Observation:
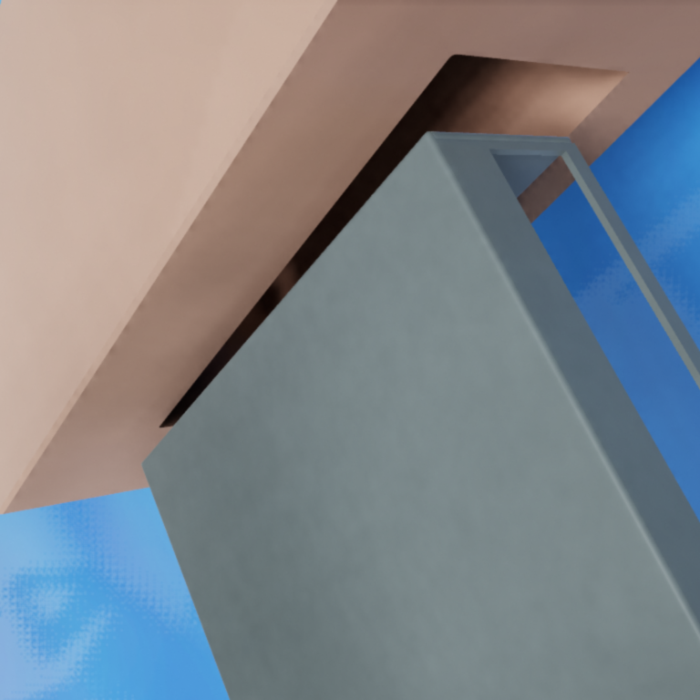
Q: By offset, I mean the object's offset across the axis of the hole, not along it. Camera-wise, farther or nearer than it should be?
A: Nearer

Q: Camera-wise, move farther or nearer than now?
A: Farther

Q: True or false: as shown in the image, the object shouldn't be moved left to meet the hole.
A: True
